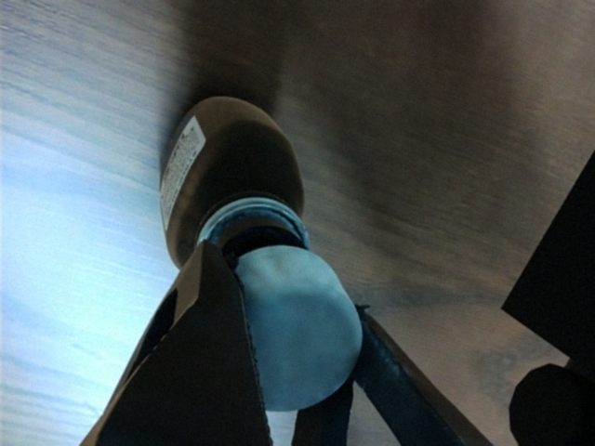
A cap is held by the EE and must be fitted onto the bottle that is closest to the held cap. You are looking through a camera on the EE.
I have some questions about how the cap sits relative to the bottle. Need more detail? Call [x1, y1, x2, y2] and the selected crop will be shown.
[130, 170, 370, 410]
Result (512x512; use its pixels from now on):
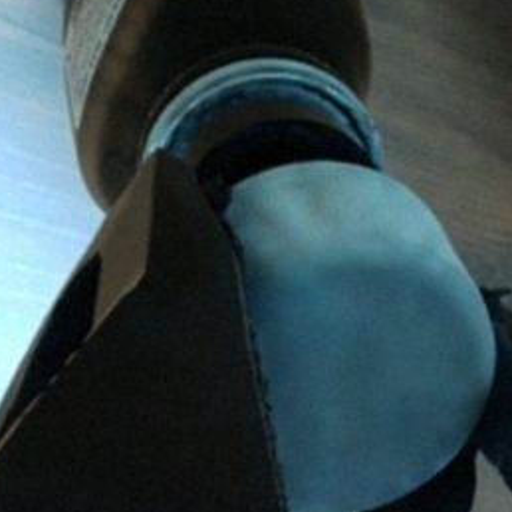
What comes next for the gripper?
Shift the cap 0.9 mm right and 2.7 mm to the far side. Then push it straight on.
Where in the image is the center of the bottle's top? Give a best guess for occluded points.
(283, 221)
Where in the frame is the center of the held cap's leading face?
(307, 300)
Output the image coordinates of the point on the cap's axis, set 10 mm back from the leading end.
(329, 352)
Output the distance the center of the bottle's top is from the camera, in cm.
16.6 cm
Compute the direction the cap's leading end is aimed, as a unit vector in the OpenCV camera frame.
[-0.23, -0.35, 0.91]
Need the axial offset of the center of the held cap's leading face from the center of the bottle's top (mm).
23.2 mm
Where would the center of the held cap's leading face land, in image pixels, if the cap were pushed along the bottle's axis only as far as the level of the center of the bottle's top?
(267, 204)
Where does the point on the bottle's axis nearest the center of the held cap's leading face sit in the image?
(325, 319)
